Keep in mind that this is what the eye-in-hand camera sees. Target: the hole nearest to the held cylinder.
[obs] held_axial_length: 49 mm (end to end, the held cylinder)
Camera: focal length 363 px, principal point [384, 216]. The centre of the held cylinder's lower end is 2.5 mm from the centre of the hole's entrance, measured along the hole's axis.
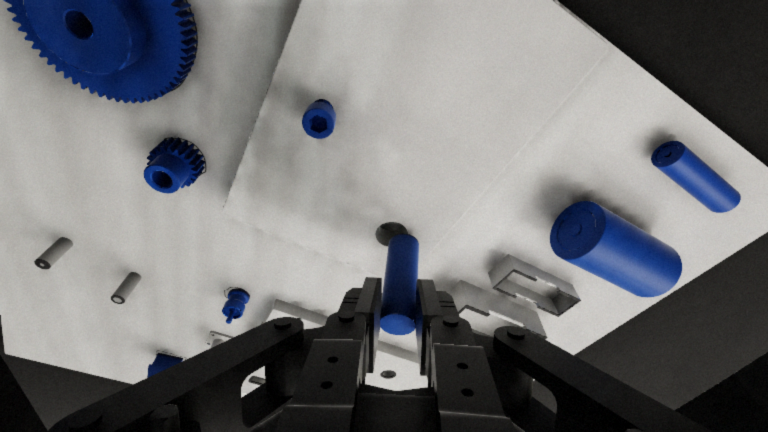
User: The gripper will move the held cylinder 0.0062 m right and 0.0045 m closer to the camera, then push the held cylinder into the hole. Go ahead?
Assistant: No. That move goes the wrong way. Tilt the held cylinder's rear end 5.9 degrees right and 2.7 degrees closer to the camera, pivoting on its leading end. Shift the held cylinder 0.0062 m left and 0.0045 m closer to the camera. Then slide it straight in.

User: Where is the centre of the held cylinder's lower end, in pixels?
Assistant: [403, 243]

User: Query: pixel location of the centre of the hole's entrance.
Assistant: [391, 234]

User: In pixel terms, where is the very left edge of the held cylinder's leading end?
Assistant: [388, 243]

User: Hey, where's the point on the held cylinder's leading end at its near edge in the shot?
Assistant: [403, 232]

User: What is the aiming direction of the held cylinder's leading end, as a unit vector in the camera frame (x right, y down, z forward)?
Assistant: [0.10, -0.64, 0.76]

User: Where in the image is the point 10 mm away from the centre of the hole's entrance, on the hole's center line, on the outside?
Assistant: [392, 247]

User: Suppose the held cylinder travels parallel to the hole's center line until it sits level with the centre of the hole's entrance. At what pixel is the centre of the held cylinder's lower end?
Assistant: [403, 240]
